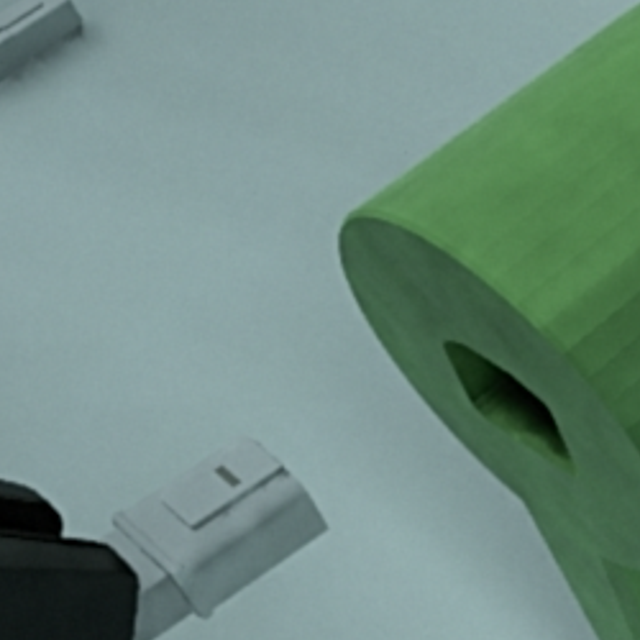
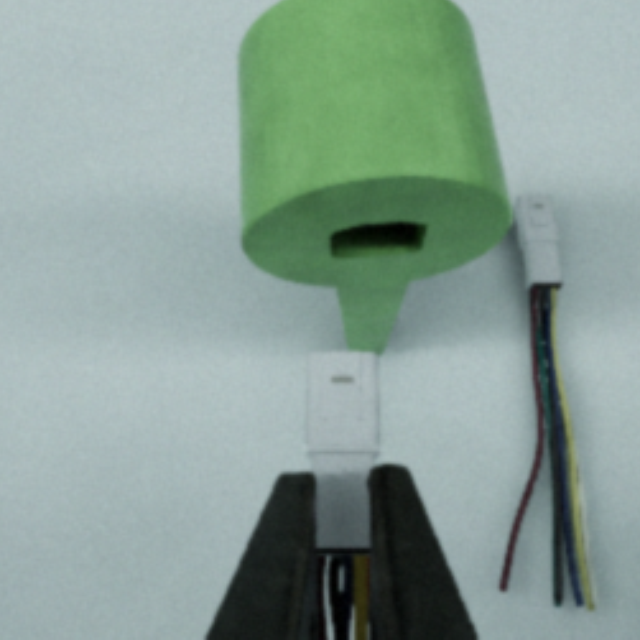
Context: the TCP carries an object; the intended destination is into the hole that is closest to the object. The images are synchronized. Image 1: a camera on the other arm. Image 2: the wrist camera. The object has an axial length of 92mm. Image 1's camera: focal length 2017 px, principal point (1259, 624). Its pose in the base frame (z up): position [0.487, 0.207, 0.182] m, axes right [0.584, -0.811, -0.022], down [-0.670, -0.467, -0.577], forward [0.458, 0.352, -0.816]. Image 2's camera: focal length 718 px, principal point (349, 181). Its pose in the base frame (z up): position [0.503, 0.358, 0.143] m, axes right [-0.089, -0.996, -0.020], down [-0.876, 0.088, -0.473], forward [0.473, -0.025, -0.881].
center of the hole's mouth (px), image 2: (377, 240)
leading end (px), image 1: (287, 477)

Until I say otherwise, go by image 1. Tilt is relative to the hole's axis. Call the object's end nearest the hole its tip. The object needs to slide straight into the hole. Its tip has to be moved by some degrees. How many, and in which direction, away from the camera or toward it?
5 degrees, away from the camera.

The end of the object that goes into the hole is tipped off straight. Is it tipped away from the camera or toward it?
toward
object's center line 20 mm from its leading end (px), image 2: (337, 498)
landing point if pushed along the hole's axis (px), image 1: (447, 351)
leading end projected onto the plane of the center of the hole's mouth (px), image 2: (332, 237)
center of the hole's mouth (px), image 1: (508, 404)
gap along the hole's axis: 20.1 mm
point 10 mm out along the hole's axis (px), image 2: (384, 296)
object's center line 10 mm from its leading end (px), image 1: (193, 537)
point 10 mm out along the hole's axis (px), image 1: (431, 466)

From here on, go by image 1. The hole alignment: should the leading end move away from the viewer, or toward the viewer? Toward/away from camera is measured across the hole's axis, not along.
toward

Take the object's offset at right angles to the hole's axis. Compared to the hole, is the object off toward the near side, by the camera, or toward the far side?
Toward the far side, 3.0 mm.
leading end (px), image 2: (343, 357)

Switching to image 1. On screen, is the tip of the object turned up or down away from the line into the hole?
down

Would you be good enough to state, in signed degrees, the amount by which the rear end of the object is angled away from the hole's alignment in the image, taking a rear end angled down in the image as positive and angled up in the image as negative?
-6°
